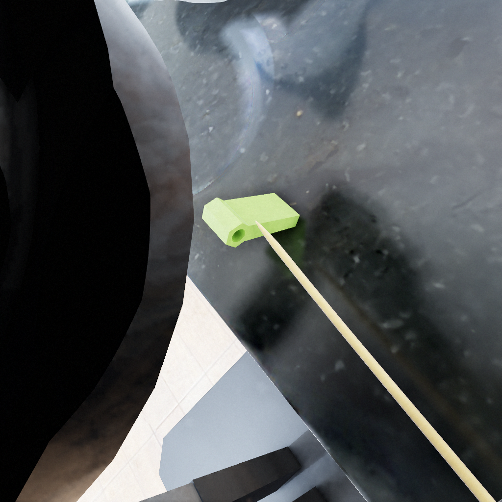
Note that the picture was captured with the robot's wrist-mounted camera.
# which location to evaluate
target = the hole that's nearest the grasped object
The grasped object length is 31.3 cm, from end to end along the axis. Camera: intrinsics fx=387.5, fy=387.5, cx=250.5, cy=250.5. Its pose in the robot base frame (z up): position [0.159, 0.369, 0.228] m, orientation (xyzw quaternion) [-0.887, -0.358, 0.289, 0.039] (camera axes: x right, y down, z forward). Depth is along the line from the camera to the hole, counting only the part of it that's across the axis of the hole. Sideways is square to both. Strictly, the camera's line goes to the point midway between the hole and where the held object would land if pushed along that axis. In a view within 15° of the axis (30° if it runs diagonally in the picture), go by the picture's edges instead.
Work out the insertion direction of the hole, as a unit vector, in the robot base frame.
[-1.00, 0.00, 0.00]

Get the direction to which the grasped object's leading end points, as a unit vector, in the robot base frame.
[-1.00, 0.07, -0.07]

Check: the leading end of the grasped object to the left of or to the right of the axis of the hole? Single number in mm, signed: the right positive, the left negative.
13.0

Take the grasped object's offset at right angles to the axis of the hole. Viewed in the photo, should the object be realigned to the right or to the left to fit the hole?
Left

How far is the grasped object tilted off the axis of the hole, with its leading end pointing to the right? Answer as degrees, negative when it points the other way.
4.5

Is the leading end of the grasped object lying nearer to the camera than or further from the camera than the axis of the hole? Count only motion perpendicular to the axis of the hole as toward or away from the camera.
Nearer

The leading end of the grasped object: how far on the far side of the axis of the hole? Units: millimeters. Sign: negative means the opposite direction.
-7.5

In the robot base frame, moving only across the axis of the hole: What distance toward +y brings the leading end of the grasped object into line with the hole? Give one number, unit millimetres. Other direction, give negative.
-13.9

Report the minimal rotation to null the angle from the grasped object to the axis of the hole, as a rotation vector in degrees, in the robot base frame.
[0, 4, 4]

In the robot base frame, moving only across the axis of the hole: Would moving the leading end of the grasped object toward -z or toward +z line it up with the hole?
-z

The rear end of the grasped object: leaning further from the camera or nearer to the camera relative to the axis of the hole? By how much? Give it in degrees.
Nearer, 3.3 degrees

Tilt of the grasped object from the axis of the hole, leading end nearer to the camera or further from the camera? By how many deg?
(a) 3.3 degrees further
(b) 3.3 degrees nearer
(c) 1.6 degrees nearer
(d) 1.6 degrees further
a
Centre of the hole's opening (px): (238, 235)
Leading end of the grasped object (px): (255, 221)
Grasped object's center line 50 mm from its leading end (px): (306, 281)
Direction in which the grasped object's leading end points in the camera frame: [-0.49, -0.64, 0.58]
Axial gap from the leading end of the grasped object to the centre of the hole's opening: 6.5 mm
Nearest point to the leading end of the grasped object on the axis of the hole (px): (244, 242)
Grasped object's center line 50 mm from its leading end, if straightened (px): (313, 278)
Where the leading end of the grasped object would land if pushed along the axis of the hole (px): (249, 214)
